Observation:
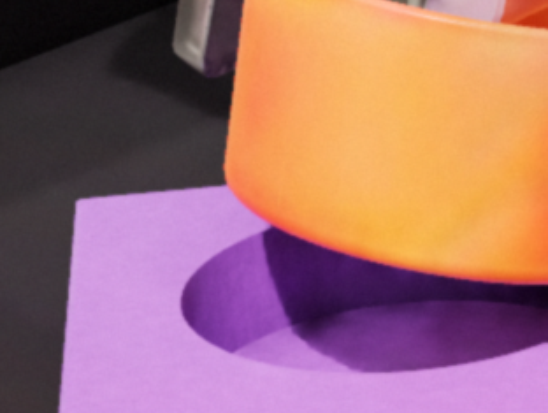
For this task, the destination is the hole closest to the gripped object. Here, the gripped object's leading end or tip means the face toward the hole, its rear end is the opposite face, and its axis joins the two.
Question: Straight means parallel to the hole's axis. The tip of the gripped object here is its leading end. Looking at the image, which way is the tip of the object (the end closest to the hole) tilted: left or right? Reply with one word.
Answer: left
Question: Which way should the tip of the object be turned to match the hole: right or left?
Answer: Right
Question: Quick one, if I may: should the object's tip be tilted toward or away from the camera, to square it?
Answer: Away
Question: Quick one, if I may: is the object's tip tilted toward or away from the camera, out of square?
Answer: Toward
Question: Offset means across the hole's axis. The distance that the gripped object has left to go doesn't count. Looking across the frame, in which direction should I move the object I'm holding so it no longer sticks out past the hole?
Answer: To the left.
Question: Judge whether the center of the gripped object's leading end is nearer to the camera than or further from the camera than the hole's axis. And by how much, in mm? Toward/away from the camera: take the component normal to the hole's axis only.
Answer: further, 2 mm
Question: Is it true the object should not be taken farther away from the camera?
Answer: Yes
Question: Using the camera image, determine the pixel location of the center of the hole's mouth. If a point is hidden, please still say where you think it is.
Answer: [404, 282]
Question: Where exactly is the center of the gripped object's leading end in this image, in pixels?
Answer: [433, 221]
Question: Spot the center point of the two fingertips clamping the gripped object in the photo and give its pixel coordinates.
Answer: [319, 104]
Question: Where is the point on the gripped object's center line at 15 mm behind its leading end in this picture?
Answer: [452, 113]
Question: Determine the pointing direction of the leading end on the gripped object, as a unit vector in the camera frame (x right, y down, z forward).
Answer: [-0.15, 0.96, 0.23]
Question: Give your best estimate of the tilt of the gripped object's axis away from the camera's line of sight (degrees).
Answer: 75°
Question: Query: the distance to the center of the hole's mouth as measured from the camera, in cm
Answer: 60.3 cm
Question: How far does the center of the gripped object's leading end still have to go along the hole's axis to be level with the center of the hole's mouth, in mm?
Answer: 8 mm
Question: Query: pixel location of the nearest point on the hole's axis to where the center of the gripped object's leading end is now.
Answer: [399, 229]
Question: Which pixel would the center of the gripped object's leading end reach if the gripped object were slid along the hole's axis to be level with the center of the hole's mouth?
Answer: [438, 274]
